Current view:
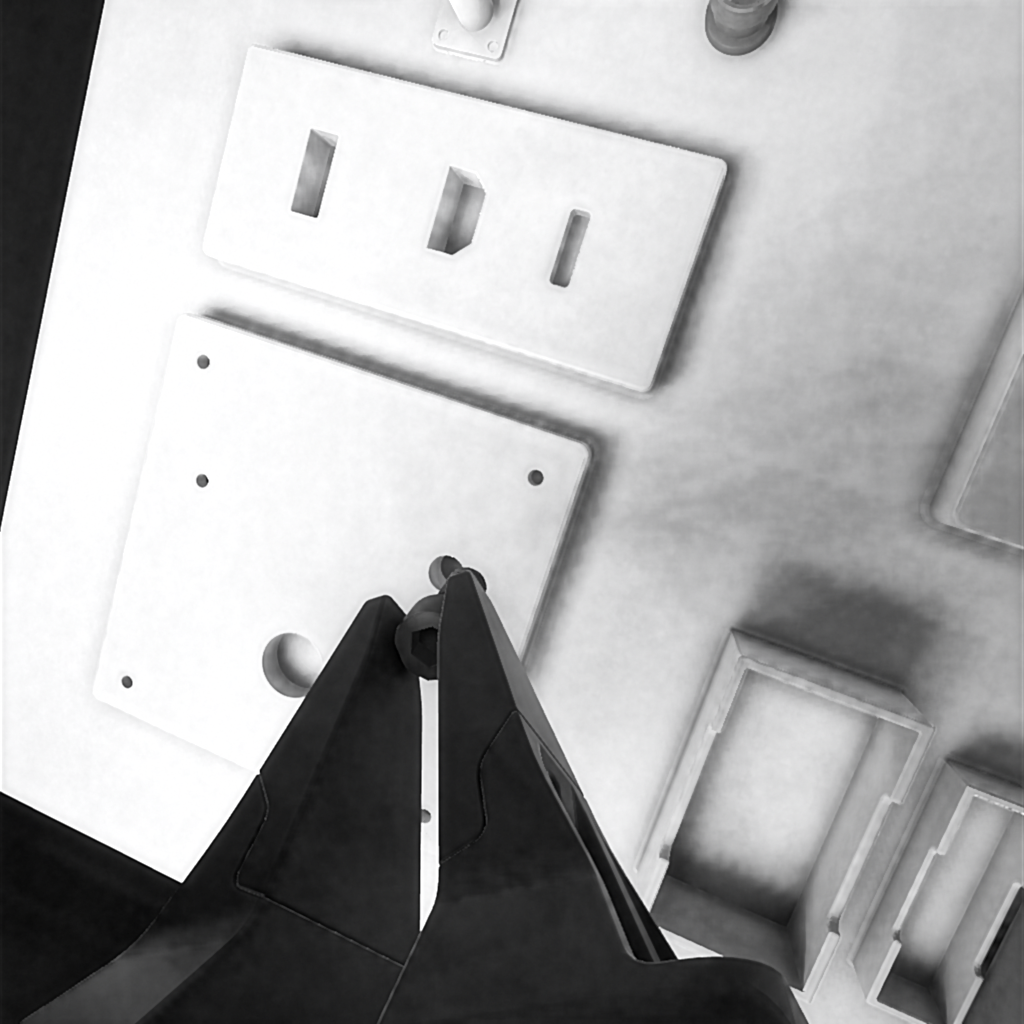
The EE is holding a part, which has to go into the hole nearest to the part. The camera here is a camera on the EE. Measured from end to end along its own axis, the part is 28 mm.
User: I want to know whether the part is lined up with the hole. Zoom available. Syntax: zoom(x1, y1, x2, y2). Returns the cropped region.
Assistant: zoom(320, 490, 580, 750)
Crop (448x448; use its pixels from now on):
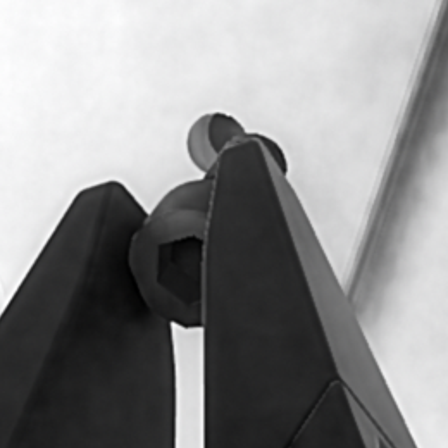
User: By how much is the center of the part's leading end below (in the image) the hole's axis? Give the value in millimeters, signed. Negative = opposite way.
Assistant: -2.4
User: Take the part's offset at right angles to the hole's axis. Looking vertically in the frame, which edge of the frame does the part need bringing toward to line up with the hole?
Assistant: The bottom edge
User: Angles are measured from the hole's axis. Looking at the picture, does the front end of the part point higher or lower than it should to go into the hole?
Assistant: higher
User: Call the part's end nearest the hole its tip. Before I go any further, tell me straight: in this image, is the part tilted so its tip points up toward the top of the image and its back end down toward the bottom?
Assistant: Yes
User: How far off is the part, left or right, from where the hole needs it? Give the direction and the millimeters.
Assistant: 11.8 mm right
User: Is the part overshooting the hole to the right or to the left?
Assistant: right
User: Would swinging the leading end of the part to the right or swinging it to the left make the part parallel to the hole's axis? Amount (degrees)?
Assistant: right, 4°
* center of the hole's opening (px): (217, 144)
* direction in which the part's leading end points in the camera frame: [0.15, -0.26, 0.95]
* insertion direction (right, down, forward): [0.22, -0.10, 0.97]
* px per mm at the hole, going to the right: 6.8
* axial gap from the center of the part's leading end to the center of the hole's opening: 22.4 mm
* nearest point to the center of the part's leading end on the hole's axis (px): (160, 178)
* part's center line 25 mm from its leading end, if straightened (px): (182, 214)
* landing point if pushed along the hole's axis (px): (299, 130)
